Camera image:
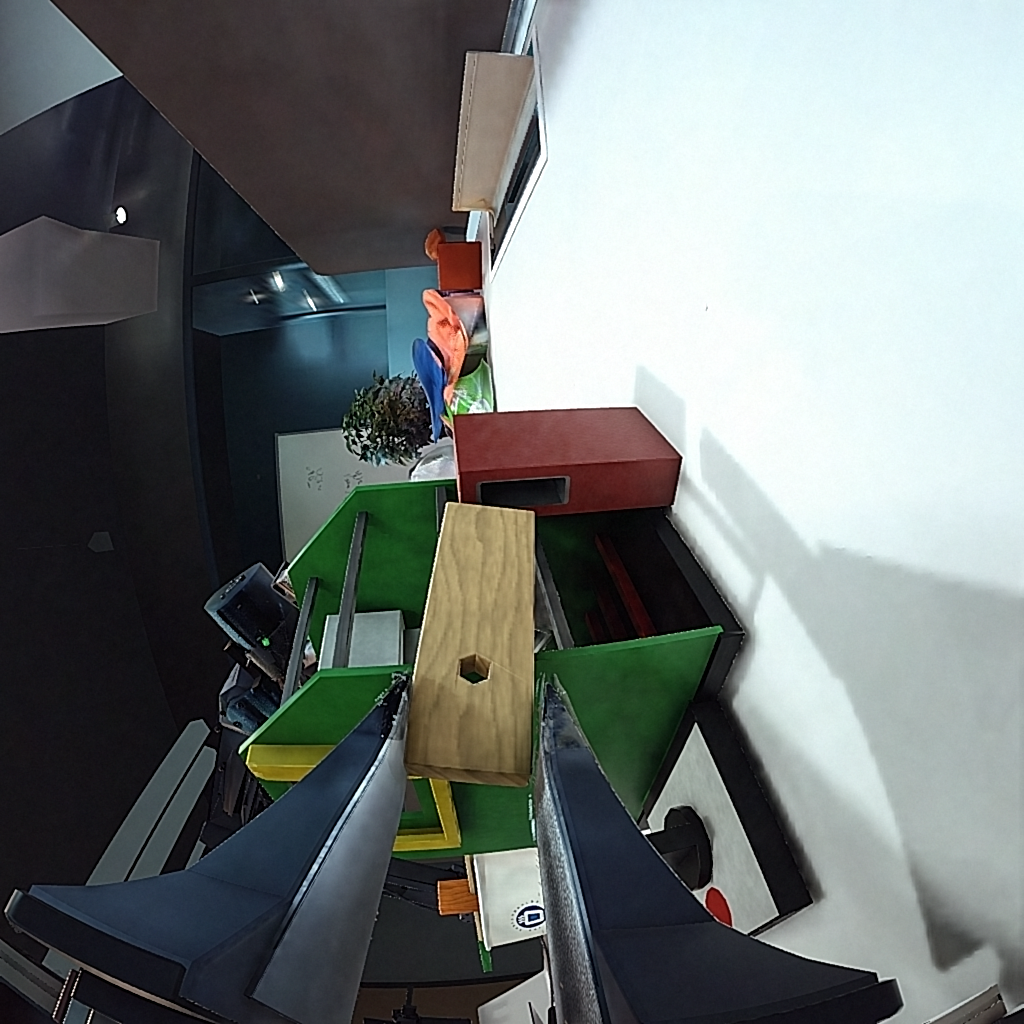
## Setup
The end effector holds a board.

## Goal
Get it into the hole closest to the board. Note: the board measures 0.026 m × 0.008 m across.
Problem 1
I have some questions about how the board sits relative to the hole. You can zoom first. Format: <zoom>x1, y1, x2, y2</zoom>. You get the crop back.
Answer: <zoom>280, 350, 750, 820</zoom>
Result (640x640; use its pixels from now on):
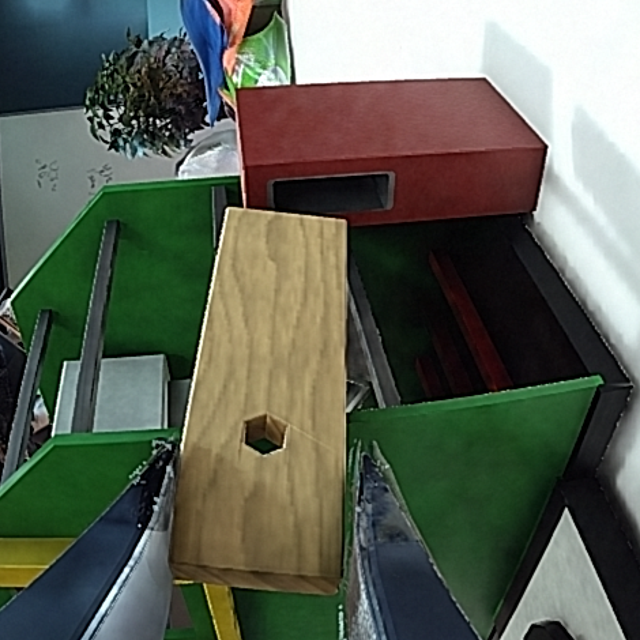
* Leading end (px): (285, 225)
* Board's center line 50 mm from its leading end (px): (266, 416)
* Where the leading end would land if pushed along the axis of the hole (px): (279, 193)
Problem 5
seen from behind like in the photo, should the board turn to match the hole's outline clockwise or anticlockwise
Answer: anticlockwise
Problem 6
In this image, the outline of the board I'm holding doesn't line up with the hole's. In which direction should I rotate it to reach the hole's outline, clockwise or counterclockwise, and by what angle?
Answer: Counterclockwise, 6.1°.
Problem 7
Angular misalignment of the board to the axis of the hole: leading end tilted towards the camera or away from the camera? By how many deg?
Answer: Towards, 4.5 degrees
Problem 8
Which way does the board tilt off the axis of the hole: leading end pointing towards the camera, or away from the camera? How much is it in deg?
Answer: Towards, 4.5 degrees
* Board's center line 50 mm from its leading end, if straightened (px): (319, 393)
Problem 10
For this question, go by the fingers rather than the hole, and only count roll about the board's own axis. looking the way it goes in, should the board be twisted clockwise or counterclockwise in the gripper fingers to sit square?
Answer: counterclockwise
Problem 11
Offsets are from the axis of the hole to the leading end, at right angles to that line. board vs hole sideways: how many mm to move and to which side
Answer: 11.9 mm, right
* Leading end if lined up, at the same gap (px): (341, 226)
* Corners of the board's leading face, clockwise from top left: (227, 204), (346, 218), (341, 245), (226, 232)
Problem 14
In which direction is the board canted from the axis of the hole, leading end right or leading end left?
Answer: Right
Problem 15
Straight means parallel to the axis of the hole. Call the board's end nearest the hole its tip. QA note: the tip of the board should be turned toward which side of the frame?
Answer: Left
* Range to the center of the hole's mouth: 16.7 cm
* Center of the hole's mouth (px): (331, 195)
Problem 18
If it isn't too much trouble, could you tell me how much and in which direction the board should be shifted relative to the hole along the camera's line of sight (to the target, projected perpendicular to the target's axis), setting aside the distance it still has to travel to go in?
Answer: 4.1 mm away from the camera
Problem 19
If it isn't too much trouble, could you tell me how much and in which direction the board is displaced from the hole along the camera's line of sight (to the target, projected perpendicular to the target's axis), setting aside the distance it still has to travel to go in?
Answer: 4.1 mm toward the camera
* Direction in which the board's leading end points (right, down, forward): [0.03, -0.64, 0.77]
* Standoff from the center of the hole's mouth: 13.7 mm
